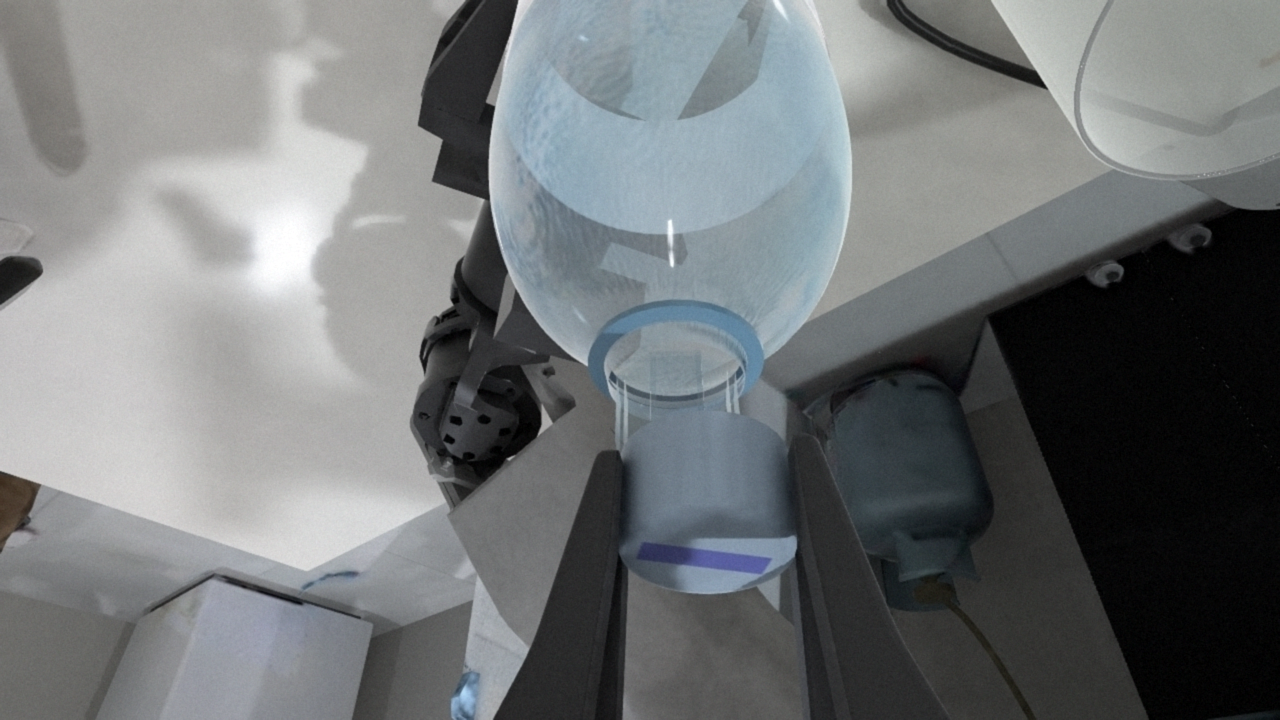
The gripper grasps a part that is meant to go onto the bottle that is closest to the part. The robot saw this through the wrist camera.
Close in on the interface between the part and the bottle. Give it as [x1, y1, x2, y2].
[480, 330, 840, 690]
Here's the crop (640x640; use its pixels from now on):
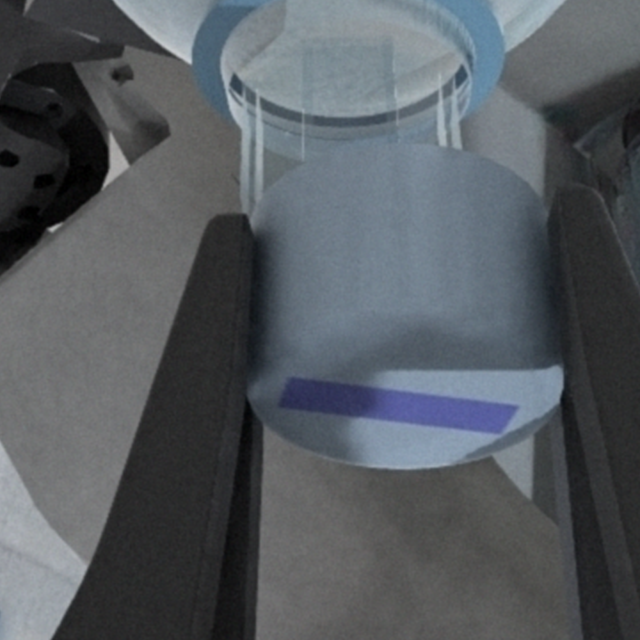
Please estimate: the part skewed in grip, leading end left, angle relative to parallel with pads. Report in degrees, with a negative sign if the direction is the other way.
0
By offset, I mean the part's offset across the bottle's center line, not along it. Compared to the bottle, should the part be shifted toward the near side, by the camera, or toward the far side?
Toward the near side, 0.7 mm.
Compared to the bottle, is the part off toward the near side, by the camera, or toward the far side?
Toward the far side, 0.7 mm.
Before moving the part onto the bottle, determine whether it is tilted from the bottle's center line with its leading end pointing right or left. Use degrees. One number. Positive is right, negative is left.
+1
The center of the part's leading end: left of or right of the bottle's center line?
Right
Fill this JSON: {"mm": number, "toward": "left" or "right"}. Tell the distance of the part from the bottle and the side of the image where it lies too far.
{"mm": 4.2, "toward": "right"}
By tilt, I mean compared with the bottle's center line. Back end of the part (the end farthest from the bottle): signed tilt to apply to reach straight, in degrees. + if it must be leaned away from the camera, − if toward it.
4°
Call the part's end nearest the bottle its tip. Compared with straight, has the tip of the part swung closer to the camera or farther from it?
farther
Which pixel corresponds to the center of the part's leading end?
(398, 236)
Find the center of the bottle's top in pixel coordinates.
(353, 217)
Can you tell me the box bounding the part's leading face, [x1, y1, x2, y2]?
[249, 143, 549, 315]
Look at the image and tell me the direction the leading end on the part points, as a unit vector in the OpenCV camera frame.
[0.03, -0.73, 0.68]
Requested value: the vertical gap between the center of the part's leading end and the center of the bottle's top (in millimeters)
2.0 mm
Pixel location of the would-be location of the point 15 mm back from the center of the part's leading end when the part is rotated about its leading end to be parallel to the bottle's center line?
(407, 384)
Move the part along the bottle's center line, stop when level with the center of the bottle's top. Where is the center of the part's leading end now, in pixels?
(397, 218)
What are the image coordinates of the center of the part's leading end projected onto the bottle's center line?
(354, 234)
